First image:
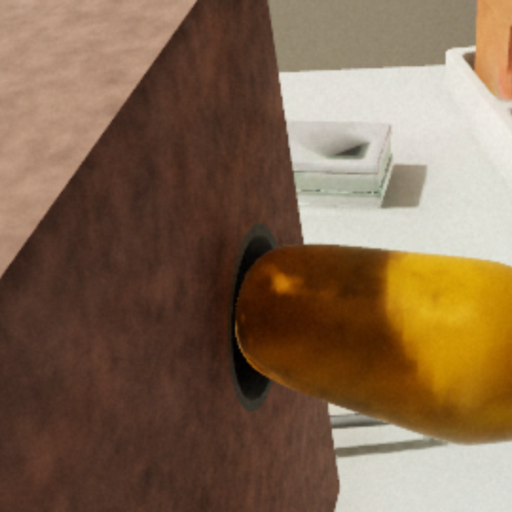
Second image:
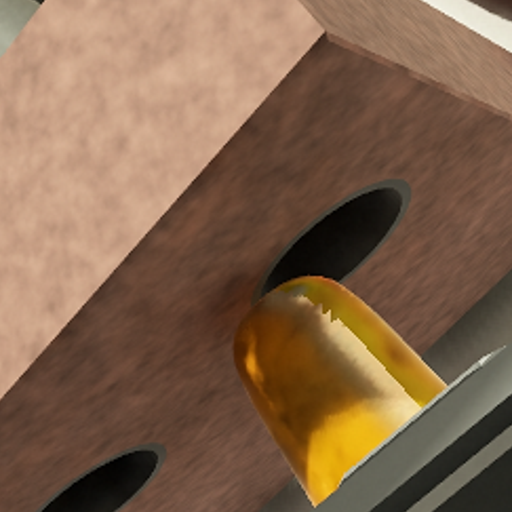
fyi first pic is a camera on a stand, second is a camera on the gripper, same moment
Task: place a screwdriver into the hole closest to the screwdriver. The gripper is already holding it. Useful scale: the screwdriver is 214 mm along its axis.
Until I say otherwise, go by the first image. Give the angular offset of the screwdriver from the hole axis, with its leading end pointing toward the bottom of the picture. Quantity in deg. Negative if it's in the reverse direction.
-8.4

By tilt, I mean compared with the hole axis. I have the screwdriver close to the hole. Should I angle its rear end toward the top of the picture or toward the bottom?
Top

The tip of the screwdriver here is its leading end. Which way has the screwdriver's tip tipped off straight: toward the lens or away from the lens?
Toward the lens, by 3.0°.

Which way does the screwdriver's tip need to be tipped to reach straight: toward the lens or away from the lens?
Away from the lens, by 3.0°.

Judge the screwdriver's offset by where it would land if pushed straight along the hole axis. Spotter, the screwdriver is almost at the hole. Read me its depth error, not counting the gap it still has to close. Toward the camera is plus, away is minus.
+13.0 mm

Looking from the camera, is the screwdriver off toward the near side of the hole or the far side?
Near side

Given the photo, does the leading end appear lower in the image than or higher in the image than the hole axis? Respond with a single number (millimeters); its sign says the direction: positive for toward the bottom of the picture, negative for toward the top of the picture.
-2.2

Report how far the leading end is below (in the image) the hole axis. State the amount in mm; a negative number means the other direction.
-2.2
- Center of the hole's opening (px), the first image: [258, 319]
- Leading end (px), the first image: [243, 303]
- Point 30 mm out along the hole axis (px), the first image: [450, 332]
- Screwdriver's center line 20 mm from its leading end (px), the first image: [382, 333]
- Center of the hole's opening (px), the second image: [331, 252]
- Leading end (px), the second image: [266, 299]
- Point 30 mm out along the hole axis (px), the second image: [464, 411]
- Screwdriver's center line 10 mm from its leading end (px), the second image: [311, 355]
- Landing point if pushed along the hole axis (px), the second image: [259, 290]
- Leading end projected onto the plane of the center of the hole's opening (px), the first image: [231, 302]

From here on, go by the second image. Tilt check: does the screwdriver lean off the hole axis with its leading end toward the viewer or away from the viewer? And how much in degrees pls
8.9° toward

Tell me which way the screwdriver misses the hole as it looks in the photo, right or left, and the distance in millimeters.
Left, 11.3 millimeters
